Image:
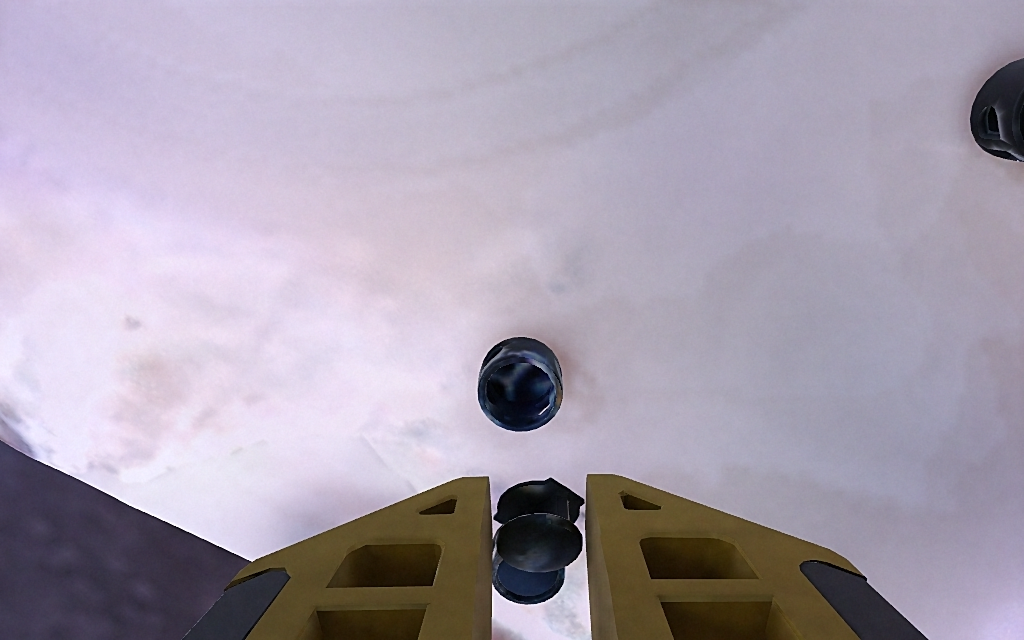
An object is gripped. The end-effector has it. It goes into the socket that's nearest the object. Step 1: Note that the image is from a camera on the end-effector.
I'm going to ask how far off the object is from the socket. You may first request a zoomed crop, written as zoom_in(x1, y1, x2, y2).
zoom_in(400, 340, 660, 600)
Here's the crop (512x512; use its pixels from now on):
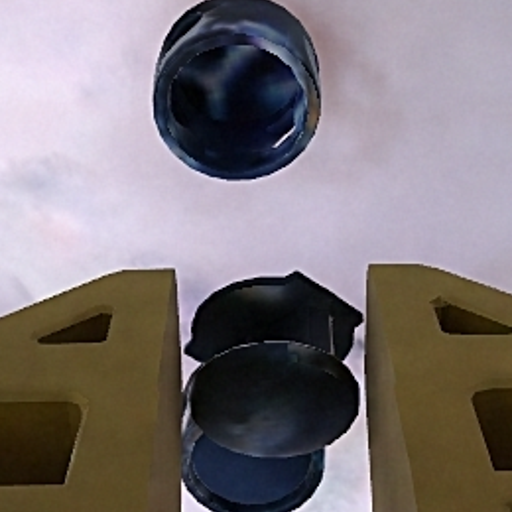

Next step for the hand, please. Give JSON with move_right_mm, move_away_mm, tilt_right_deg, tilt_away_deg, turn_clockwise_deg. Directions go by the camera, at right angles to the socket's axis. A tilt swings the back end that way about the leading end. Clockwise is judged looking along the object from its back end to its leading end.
{"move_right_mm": -3.4, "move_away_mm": -8.2, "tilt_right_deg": -1, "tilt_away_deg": -15, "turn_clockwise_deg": 0}
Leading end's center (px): (272, 327)
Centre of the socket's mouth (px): (236, 109)
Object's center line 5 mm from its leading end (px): (273, 381)
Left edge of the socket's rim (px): (166, 108)
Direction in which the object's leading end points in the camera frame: [0.01, -0.59, 0.81]
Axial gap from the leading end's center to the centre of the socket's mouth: 22 mm
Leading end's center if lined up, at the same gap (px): (230, 239)
